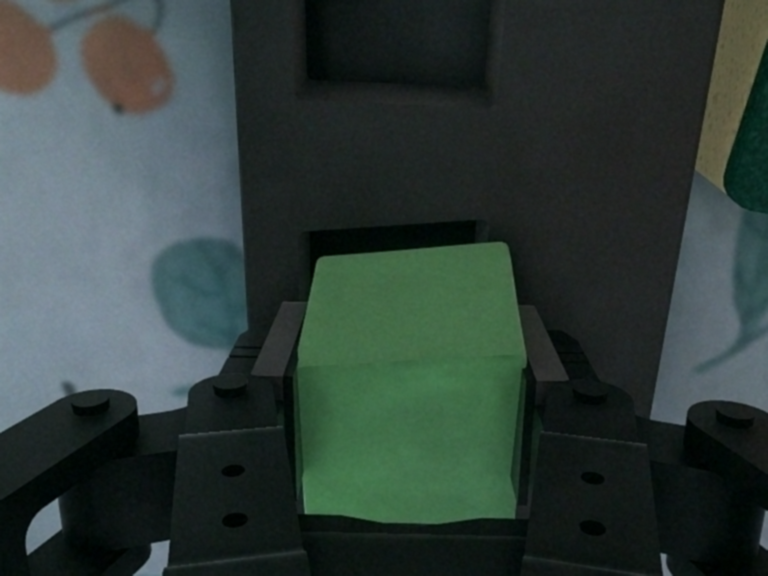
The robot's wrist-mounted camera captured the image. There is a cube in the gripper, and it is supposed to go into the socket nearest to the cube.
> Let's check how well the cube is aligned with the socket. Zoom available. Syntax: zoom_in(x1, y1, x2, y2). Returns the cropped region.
zoom_in(170, 70, 600, 500)
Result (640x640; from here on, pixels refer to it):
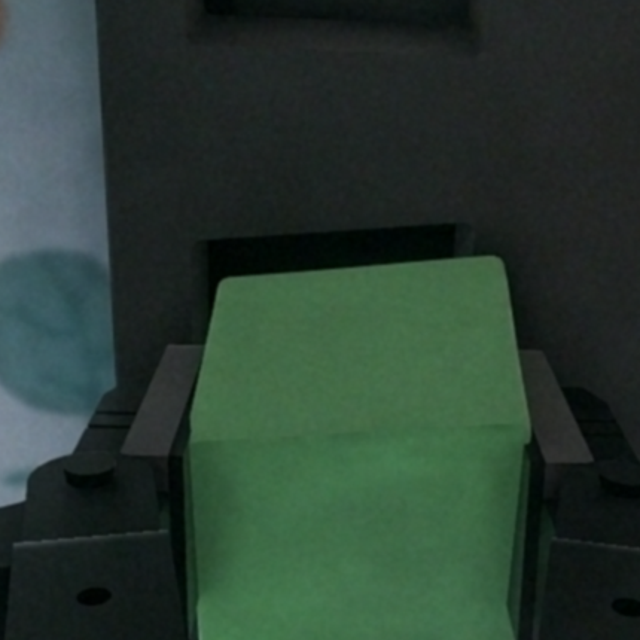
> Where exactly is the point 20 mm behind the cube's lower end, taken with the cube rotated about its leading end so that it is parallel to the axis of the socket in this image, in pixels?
[361, 445]
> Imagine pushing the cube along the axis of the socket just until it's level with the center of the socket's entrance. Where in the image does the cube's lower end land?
[358, 365]
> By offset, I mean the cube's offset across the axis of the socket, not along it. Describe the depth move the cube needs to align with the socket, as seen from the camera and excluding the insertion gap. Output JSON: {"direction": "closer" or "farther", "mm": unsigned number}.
{"direction": "closer", "mm": 2.3}
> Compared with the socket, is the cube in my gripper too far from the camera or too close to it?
It's too far from the camera.
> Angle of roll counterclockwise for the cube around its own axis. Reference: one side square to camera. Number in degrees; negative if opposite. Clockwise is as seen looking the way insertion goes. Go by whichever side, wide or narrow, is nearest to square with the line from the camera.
-1
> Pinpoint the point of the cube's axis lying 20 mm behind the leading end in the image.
[359, 459]
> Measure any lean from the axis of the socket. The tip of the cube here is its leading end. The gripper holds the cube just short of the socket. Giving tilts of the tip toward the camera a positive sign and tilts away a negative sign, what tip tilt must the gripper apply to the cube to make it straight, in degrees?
-6°
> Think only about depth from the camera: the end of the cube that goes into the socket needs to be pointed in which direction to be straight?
Away from the camera
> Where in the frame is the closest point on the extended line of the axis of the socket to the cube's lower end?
[329, 359]
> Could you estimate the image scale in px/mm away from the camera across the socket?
6.4
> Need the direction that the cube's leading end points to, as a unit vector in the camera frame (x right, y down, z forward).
[0.02, -0.49, 0.87]
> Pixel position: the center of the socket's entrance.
[329, 350]
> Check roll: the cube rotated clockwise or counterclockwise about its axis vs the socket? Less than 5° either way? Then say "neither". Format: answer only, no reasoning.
neither
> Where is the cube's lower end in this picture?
[358, 374]
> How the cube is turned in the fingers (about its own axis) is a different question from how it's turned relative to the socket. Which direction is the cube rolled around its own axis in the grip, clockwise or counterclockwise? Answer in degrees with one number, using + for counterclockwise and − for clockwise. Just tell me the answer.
1
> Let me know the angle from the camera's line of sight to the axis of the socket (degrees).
25°
